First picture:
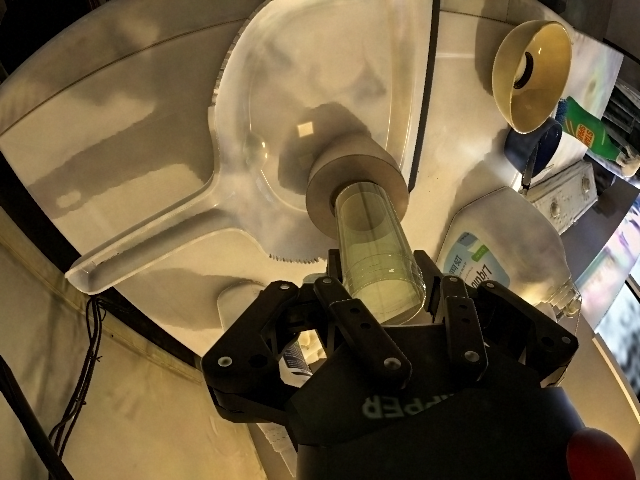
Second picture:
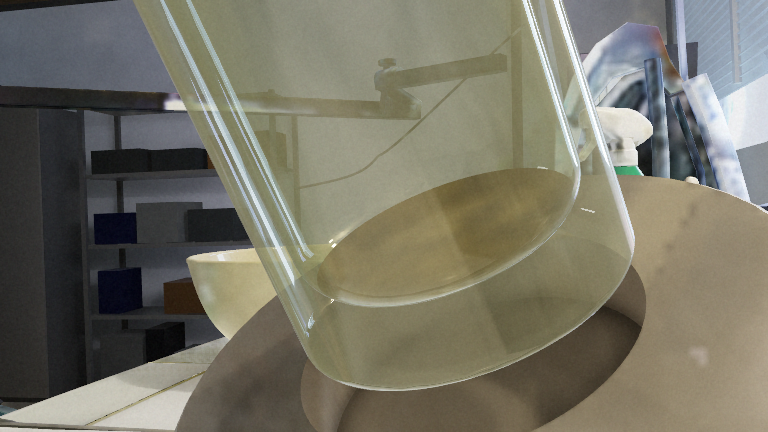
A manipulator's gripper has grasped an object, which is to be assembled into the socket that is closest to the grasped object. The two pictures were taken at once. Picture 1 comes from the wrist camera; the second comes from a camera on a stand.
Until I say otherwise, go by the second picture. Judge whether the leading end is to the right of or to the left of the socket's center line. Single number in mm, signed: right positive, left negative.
+2.1
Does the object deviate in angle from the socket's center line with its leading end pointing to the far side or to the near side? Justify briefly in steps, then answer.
If it were straight, the object would be seen about 60° from end-on
It's seen about 64° from end-on
Its back end leans 64 - 60 = 4° to the far side, so its leading end points to the near side
Answer: Near side
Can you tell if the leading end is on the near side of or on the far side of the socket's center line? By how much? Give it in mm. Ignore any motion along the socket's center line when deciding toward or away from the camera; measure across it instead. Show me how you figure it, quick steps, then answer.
The second picture: leading end at [466, 290], socket at [463, 327]
The first picture: leading end at [362, 206], socket at [357, 203]
Let g be the gap along the axis, d the offset away from the second picture's camera, and s the offset to the right in the second picture
s ≈ 2.1 mm
In the second picture it looks 4.3 mm out along the axis: 0.85 g + 0.53 d - 0.01 s = 4.3
In the first picture it looks 3.6 mm across the axis (right is positive): 0.98 d + 0.2 s = 3.6
Solving: g = 3.1 mm, d = 3.2 mm
Answer: 3.2 mm to the far side
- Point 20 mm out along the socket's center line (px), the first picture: [358, 217]
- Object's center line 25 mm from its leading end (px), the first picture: [366, 223]
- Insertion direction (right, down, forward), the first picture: [0.06, -0.62, 0.78]
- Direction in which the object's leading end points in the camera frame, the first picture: [0.00, -0.59, 0.81]
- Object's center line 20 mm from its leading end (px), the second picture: [412, 153]
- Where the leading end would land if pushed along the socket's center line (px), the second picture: [473, 309]
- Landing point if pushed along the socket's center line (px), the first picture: [362, 204]
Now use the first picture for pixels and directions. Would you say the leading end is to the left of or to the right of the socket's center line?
Right
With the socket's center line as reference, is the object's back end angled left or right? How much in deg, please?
4 deg right
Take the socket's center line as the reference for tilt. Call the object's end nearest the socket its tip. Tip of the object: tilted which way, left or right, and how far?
4° to the left
